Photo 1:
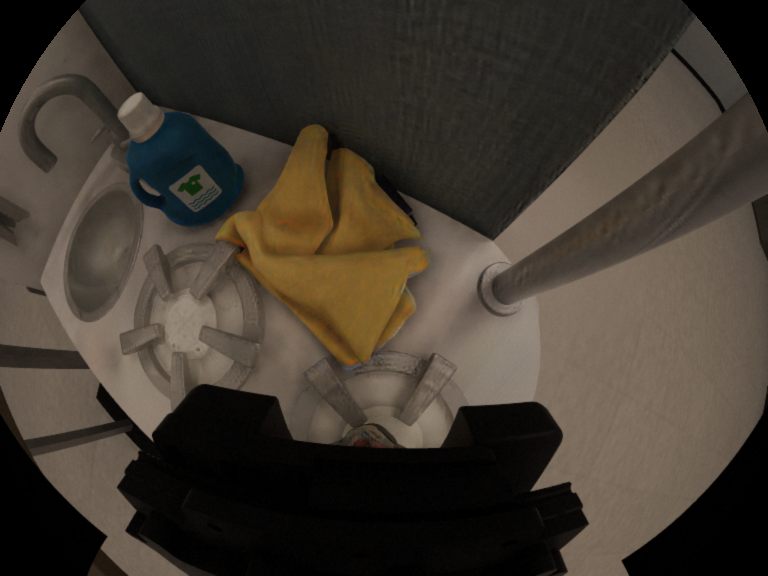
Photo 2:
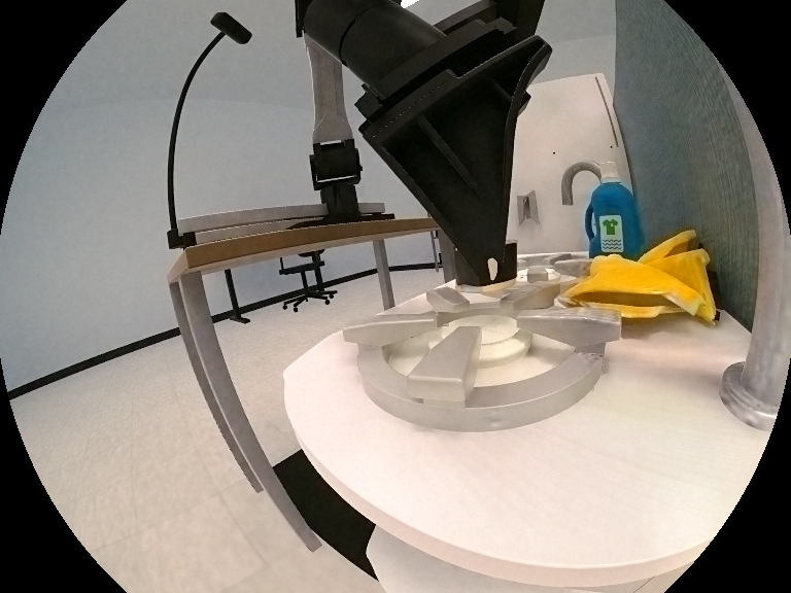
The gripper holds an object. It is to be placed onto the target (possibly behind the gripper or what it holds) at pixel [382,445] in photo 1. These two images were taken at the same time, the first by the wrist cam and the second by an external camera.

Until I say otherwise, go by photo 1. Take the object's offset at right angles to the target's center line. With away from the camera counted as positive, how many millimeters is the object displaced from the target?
-6 mm

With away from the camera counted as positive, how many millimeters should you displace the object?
6 mm

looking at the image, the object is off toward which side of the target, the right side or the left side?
the left side
